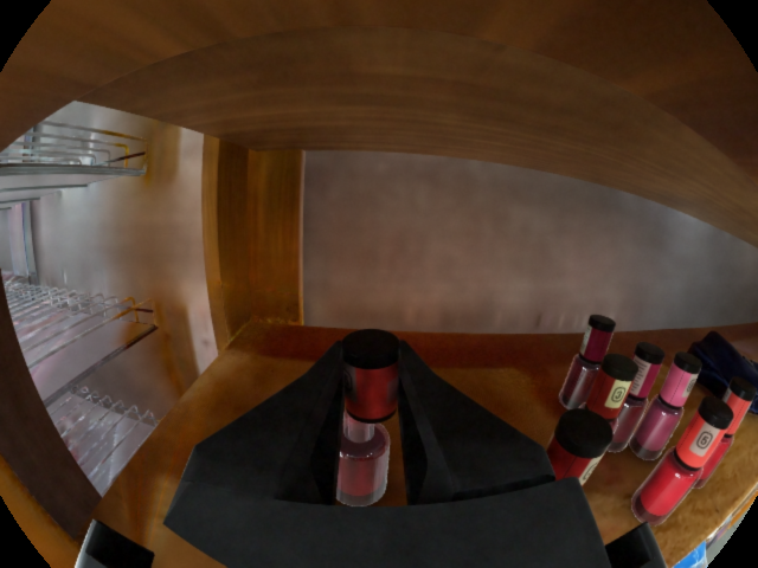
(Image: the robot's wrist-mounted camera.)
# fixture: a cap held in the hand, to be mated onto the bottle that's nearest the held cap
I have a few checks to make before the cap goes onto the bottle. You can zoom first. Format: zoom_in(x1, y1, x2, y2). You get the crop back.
zoom_in(280, 300, 430, 450)
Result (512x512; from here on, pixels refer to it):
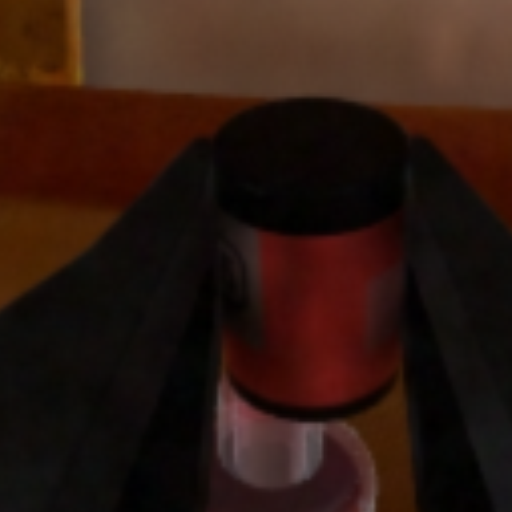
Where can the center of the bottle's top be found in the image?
(272, 388)
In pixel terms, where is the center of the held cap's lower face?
(312, 362)
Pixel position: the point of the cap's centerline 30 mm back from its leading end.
(310, 152)
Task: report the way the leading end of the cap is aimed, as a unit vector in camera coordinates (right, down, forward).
[0.00, 0.95, 0.30]
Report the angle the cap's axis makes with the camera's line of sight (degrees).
49 degrees
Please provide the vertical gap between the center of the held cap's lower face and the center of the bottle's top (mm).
2 mm
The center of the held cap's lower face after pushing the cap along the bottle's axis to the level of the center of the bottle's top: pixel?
(312, 375)
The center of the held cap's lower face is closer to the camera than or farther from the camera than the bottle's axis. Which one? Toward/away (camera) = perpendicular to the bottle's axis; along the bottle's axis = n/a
farther
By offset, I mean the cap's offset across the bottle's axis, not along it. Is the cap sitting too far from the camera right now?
Yes
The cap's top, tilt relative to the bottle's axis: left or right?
left
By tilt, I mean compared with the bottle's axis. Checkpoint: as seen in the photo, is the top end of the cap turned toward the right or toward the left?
left
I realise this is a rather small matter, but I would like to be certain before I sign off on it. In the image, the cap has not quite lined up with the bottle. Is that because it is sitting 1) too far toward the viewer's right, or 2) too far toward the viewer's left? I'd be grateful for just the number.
1
